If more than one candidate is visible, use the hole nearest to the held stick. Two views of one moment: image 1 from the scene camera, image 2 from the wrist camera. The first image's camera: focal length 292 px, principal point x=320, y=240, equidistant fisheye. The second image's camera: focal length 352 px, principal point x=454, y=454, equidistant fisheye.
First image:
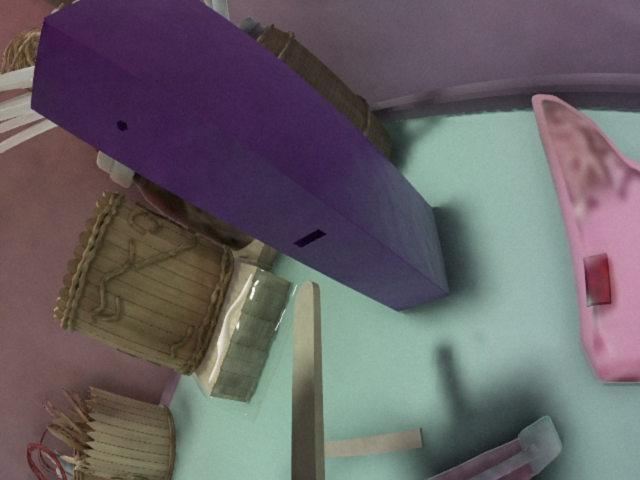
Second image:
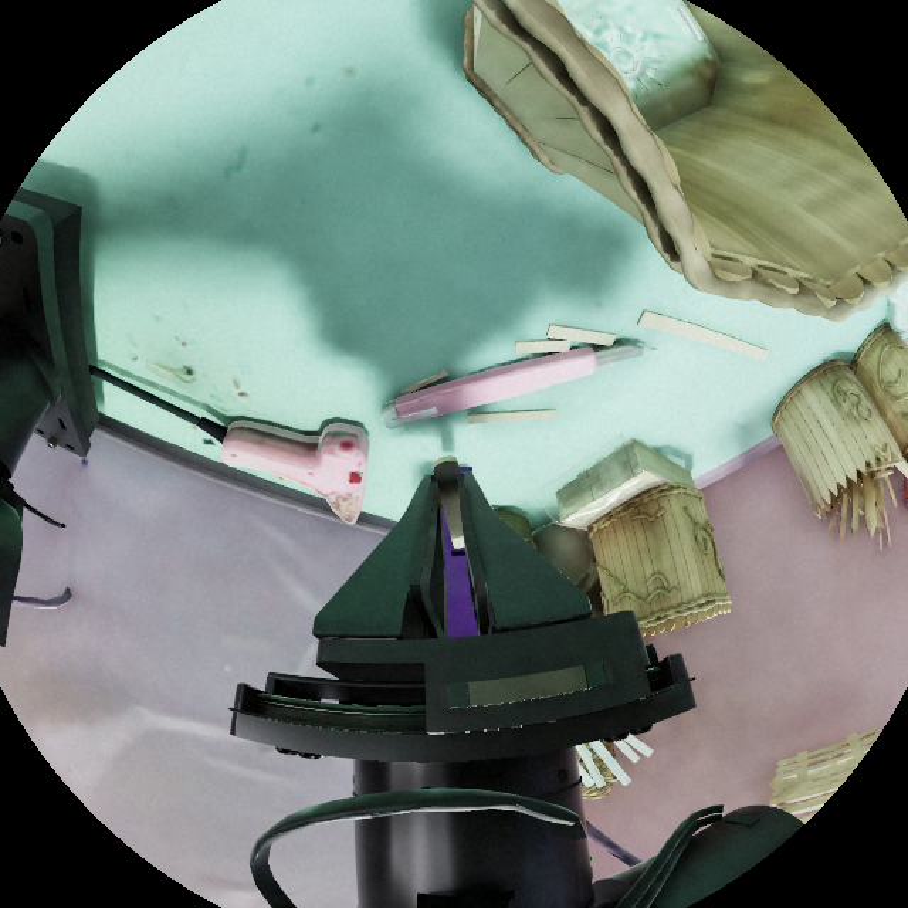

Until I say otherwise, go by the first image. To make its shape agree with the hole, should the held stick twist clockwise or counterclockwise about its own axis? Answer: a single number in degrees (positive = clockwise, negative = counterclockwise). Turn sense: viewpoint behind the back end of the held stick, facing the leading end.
+13

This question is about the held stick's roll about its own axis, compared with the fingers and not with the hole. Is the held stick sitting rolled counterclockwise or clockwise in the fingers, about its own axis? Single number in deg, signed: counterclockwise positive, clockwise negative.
+10

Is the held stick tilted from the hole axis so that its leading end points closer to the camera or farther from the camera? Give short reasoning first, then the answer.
If it were straight, the held stick would be seen about 65° from end-on
It's seen about 56° from end-on
Its back end leans 65 - 56 = 9° closer to the camera, so its leading end points farther from the camera
Final answer: farther

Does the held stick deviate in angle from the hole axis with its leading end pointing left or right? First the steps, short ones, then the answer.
Leading end at x=306, y=283
30 mm back along its center line: x=306, y=396
If it were straight, that would be at x=298, y=399
The difference has a component of 7.1 px right
At about 4.53 px/mm, that's 7.1 / 4.53 = 1.6 mm
Its back end leans asin(1.6 / 30) = 3° that way, so its leading end points left
Final answer: left

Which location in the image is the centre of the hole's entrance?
x=309, y=238

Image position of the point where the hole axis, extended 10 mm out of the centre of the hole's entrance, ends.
x=307, y=269

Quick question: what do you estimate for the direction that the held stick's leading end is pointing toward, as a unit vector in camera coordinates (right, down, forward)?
[-0.02, -0.73, 0.68]

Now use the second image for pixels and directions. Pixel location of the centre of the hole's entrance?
x=459, y=553

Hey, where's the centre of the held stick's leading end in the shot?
x=461, y=546

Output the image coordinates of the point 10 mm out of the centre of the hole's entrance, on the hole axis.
x=461, y=548

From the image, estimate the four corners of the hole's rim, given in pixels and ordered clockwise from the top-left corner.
x=451, y=551, x=467, y=551, x=467, y=555, x=451, y=555

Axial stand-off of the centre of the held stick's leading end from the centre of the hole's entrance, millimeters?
14.4 mm

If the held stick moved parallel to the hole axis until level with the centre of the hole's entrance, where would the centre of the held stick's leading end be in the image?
x=459, y=553

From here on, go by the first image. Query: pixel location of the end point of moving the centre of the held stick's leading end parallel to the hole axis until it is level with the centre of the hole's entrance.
x=310, y=238
